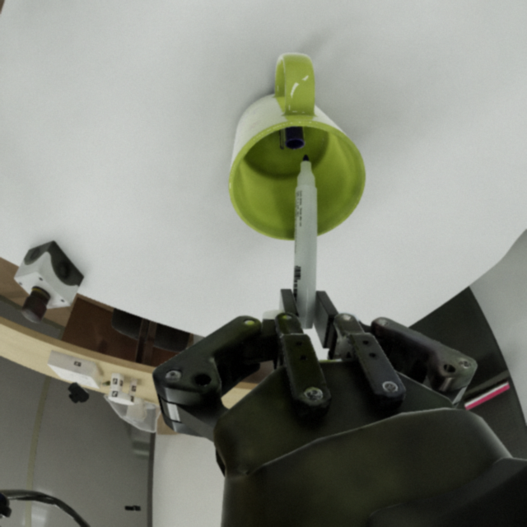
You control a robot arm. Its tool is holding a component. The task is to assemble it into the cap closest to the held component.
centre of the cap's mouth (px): (295, 144)
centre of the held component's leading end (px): (305, 154)
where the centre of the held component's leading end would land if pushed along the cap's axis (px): (304, 142)
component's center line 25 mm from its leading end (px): (306, 184)

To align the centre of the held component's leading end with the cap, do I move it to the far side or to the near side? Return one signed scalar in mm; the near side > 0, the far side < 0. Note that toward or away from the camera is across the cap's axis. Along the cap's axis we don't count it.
-1.9
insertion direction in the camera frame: [-0.02, -0.99, 0.13]
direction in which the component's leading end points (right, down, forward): [0.05, -0.99, 0.14]

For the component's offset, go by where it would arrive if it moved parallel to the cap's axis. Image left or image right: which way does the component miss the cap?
Image right

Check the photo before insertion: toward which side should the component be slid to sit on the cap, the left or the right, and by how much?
The left, 7.2 mm

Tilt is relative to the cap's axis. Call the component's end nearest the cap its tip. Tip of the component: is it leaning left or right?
Right.
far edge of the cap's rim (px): (295, 148)
